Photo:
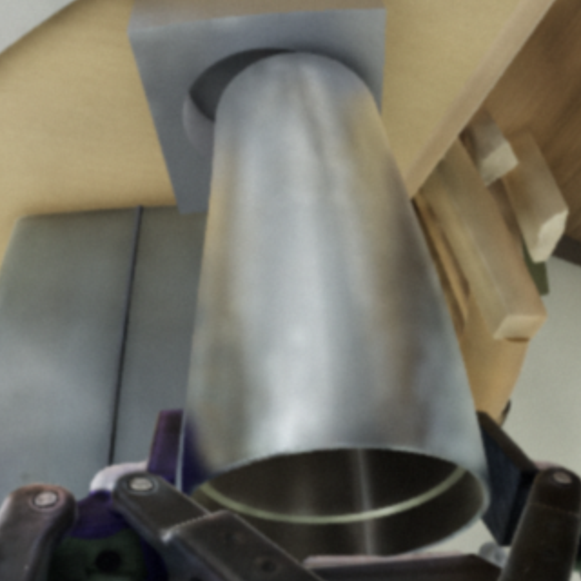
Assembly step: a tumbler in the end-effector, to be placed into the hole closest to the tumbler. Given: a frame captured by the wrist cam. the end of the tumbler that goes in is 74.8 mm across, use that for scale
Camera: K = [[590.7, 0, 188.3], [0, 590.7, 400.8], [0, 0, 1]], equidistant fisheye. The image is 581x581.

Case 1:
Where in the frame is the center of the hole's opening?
(267, 118)
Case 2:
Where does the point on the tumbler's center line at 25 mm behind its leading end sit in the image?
(301, 151)
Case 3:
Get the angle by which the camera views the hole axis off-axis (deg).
38
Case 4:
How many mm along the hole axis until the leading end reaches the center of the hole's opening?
6.6 mm
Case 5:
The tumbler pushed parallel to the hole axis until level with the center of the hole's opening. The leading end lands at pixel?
(295, 114)
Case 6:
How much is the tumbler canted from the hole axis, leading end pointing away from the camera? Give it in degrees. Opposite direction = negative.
8
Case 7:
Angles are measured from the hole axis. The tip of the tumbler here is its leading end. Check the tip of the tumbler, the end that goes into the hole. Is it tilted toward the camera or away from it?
Away from it
